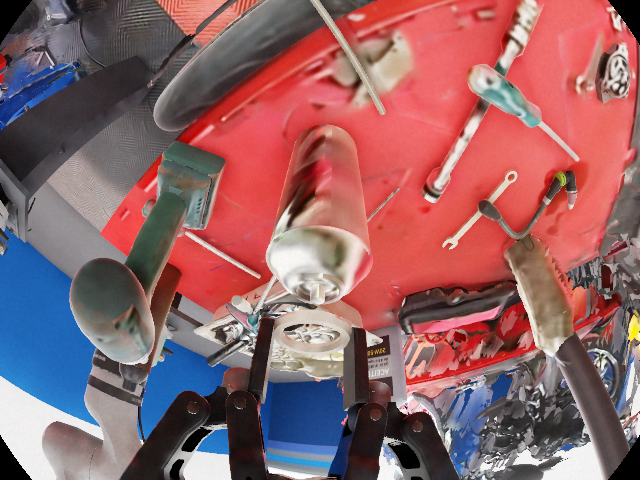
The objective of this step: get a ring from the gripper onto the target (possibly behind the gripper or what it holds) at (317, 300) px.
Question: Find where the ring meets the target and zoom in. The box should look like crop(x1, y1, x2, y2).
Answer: crop(240, 270, 380, 410)
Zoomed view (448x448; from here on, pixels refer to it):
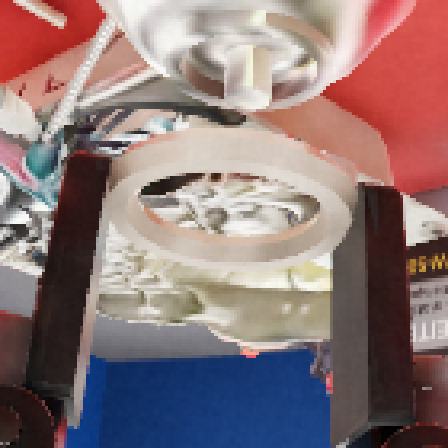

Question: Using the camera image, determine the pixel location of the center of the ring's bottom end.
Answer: [230, 192]

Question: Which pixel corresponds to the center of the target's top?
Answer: [247, 98]

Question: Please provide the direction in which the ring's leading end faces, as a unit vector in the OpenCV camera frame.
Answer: [0.05, -0.65, 0.76]

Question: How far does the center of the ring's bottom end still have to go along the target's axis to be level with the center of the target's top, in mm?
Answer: 19 mm

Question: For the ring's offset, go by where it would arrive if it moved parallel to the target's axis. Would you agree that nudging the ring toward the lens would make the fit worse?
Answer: Yes

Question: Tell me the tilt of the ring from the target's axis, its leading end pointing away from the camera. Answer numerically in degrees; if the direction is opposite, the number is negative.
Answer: 7

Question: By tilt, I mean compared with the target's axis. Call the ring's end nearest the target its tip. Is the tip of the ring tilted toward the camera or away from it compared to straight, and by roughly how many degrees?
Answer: Away from the camera, 7°

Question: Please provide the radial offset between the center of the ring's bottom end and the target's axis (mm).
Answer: 3
